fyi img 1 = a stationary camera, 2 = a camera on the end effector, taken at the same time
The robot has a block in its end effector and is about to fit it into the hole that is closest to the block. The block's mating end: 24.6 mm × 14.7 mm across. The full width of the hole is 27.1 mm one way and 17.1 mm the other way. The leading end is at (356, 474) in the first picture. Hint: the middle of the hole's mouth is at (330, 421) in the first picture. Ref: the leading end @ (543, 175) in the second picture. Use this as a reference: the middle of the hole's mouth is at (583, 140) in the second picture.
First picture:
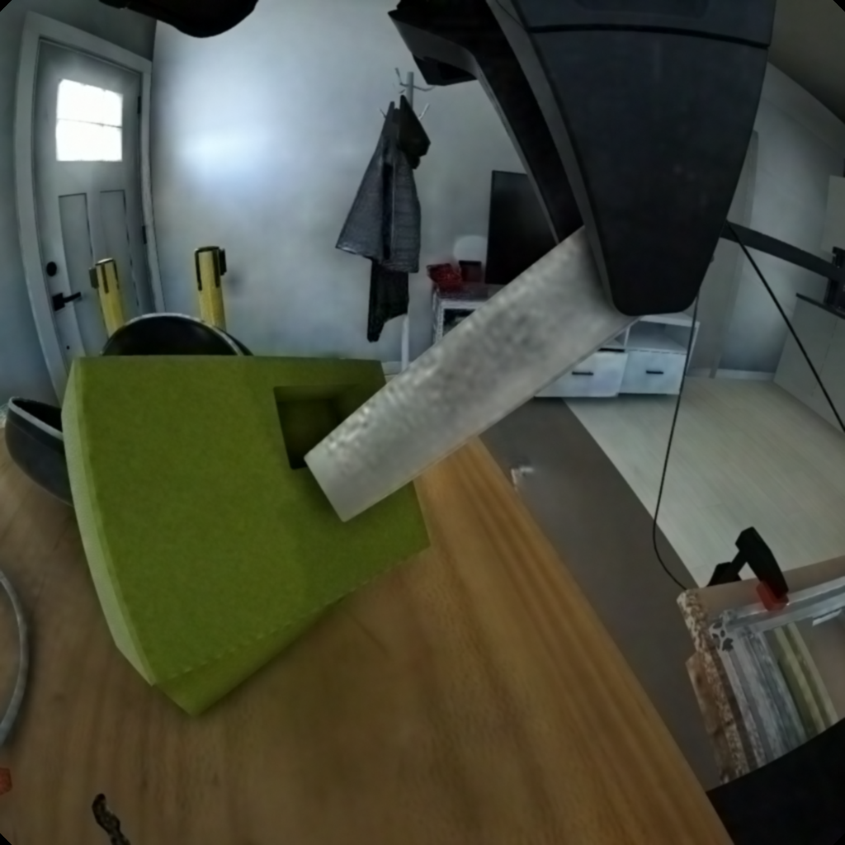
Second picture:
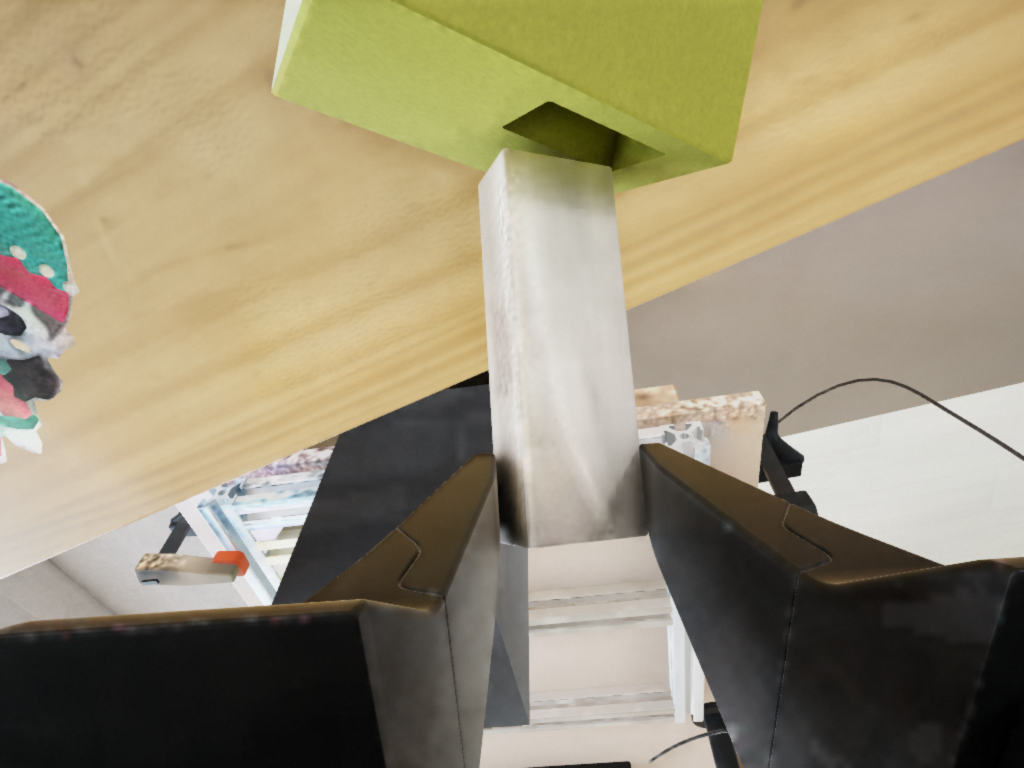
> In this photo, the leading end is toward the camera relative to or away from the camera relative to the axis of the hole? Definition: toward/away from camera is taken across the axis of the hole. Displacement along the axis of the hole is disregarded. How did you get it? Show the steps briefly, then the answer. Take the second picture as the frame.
The second picture: leading end at (543, 175), hole at (583, 140)
The first picture: leading end at (356, 474), hole at (330, 421)
Let g be the gap along the axis, d the offset away from the second picture's camera, and s the offset to the right in the second picture
s ≈ -6.5 mm
In the second picture it looks 7.7 mm out along the axis: 0.93 g + 0.37 d + 0.01 s = 7.7
In the first picture it looks 12.2 mm across the axis (down is positive): 0.95 d - 0.32 s = 12.2
Solving: g = 4.1 mm, d = 10.7 mm
Final answer: away
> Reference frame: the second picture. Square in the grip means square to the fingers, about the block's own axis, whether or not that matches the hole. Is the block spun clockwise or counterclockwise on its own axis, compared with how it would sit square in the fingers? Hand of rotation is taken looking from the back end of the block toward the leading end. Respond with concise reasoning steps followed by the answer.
Across its leading end, its midline runs from (488, 166) to (594, 183)
Square in the fingers, that would run from (485, 178) to (602, 171)
So it's rolled about 22° clockwise
Final answer: clockwise
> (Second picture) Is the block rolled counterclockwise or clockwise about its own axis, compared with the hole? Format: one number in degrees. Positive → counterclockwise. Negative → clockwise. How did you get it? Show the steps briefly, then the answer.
Across its leading end, its midline runs from (488, 166) to (594, 183)
Matched to the hole, that would run from (492, 162) to (590, 186)
So it's rolled about 7° counterclockwise
Final answer: 7
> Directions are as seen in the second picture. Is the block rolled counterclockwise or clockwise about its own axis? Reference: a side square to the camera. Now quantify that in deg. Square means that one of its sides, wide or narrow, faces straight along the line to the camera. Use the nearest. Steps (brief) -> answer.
Across its leading end, its midline runs from (488, 166) to (594, 183)
Square to the camera, that would run from (485, 181) to (602, 168)
So it's rolled about 28° clockwise
Final answer: clockwise, 28°
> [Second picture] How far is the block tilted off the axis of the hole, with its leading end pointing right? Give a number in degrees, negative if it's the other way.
-14
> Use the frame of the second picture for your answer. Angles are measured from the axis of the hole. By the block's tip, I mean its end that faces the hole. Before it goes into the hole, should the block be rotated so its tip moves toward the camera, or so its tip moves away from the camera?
It should be rotated so its tip moves toward the camera.
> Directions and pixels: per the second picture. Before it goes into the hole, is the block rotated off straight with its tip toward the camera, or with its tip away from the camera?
It's rotated with its tip away from the camera.
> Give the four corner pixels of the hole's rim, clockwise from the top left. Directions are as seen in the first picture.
(271, 386), (362, 383), (379, 450), (291, 470)
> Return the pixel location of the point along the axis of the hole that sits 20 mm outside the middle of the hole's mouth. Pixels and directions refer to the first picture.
(398, 393)
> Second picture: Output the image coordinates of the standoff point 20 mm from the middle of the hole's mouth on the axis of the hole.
(564, 244)
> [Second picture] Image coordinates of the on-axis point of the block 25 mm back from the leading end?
(552, 288)
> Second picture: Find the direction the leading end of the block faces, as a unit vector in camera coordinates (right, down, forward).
[-0.06, -0.98, 0.17]
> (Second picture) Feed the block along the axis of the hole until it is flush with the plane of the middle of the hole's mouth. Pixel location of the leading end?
(547, 155)
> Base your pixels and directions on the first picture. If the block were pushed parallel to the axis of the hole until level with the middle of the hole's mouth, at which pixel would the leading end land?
(343, 477)
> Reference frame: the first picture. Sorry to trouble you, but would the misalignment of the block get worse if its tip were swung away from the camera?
No
